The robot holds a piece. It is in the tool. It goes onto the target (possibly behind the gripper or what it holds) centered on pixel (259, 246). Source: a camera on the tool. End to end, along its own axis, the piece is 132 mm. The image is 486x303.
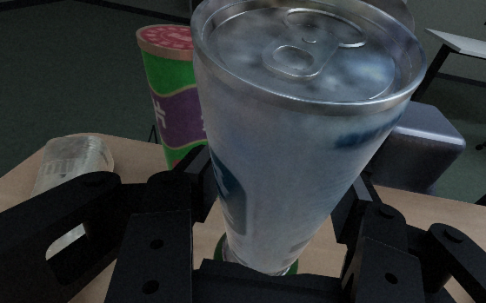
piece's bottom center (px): (266, 233)
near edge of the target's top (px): (250, 283)
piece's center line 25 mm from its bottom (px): (269, 219)
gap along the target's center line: 15 mm
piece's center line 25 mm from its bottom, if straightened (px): (271, 212)
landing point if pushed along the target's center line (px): (263, 244)
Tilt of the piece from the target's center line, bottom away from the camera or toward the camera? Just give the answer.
away
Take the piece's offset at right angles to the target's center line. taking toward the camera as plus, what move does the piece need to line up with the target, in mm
+2 mm
